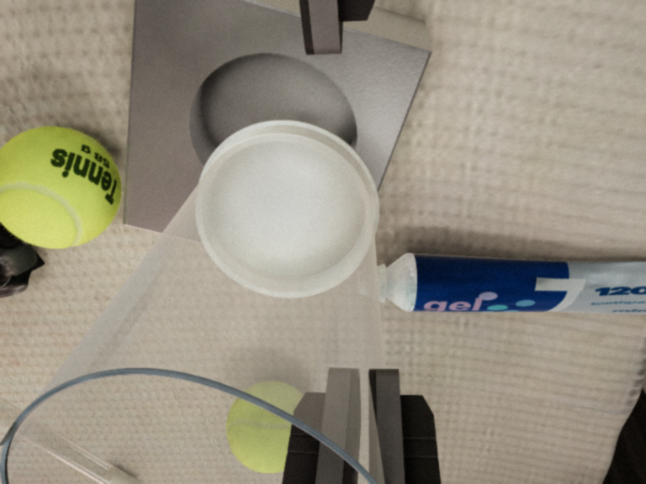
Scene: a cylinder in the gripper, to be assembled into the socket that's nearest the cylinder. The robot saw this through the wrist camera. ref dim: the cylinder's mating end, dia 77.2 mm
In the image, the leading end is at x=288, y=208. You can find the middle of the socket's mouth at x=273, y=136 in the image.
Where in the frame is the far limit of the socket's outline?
x=258, y=202
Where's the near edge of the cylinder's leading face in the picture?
x=311, y=122
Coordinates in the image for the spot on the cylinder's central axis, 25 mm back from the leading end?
x=279, y=233
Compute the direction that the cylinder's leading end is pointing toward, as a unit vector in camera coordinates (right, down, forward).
[0.08, -0.44, 0.89]
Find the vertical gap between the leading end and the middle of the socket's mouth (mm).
42.5
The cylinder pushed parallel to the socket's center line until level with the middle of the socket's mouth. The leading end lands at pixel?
x=298, y=158
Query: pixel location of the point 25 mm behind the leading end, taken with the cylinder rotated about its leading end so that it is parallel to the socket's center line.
x=280, y=244
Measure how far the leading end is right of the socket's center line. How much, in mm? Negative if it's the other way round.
+14.0
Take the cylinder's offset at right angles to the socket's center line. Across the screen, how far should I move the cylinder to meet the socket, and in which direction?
14.0 mm to the left
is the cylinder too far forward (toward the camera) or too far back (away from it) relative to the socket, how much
too far back, 8.4 mm
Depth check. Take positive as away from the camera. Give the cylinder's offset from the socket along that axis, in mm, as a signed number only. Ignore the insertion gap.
+8.4
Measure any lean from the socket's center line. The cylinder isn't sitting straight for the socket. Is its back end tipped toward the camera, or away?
Toward
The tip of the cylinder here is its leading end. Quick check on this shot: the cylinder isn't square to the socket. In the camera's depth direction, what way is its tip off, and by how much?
Away from the camera, 11°
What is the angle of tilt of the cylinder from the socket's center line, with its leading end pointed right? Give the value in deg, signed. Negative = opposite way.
+4
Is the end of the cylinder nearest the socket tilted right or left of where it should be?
right
